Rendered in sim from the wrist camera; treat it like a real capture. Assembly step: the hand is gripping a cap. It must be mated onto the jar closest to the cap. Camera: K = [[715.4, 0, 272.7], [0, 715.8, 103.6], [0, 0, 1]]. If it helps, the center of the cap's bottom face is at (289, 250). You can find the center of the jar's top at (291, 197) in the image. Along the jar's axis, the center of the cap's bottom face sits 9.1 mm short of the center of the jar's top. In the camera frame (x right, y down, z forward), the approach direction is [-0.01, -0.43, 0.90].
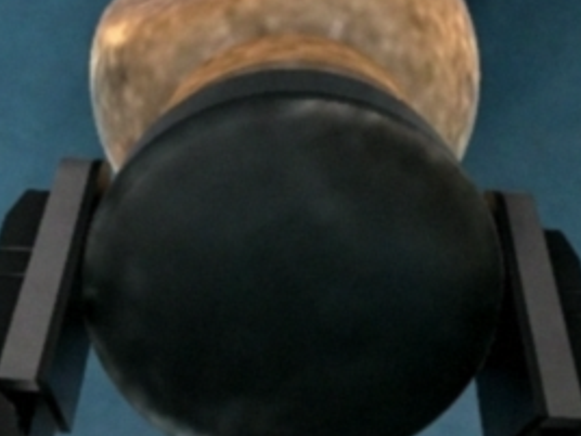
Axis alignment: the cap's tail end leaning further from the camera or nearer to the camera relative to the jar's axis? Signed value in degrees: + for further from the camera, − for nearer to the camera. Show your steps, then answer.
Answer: If it were straight, the cap would be seen about 37° from end-on
It's seen about 27° from end-on
Its tail end leans 37 - 27 = 10° nearer to the camera, so its leading end points further from the camera
Answer: -10
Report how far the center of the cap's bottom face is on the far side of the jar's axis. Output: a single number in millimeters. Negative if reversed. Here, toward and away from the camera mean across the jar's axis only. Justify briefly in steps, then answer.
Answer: Leading end at (289, 250), jar at (291, 197)
Gap along the axis ≈ 9.1 mm
Pushed straight on, it lands at (288, 220)
Its miss has a component of 22.5 px further from the camera
Scale that way ≈ 4.59 px/mm
Offset = 22.5 / 4.59 = 4.9 mm
Answer: 4.9
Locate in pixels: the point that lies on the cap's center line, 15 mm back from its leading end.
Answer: (292, 296)
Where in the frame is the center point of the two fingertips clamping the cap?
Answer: (293, 208)
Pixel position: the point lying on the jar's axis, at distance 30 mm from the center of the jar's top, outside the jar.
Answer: (299, 312)
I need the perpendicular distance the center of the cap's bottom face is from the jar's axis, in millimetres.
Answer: 5.0 mm
